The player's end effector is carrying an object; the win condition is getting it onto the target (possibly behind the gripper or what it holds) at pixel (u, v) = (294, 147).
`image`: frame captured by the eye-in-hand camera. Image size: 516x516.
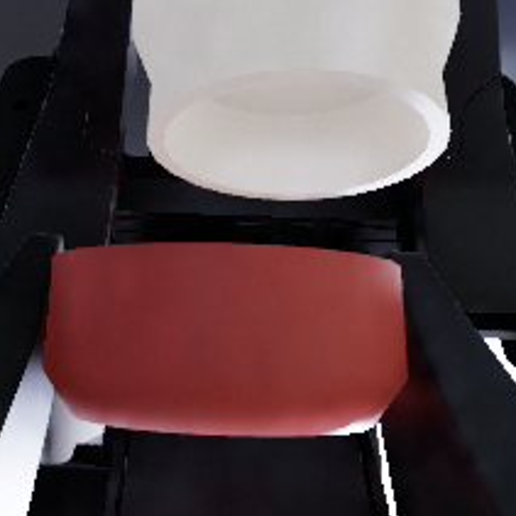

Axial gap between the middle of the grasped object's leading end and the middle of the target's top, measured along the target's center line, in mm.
11 mm
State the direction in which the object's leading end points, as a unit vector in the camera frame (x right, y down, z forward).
[0.03, -0.94, 0.33]
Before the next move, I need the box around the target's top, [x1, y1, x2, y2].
[148, 71, 451, 199]
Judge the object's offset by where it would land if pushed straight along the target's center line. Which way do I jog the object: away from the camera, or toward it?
toward
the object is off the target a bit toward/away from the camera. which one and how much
away, 12 mm
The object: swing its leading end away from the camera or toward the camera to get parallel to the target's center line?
away
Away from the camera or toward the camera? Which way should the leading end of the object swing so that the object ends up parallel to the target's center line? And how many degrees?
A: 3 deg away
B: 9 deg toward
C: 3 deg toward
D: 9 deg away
D
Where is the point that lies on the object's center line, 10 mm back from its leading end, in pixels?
(222, 353)
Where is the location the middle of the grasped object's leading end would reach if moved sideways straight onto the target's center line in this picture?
(296, 239)
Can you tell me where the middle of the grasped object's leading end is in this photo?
(223, 267)
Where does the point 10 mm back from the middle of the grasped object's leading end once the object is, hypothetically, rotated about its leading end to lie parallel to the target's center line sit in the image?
(221, 352)
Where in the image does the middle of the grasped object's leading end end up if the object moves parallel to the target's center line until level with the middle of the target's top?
(225, 184)
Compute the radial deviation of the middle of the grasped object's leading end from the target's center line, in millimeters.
14 mm
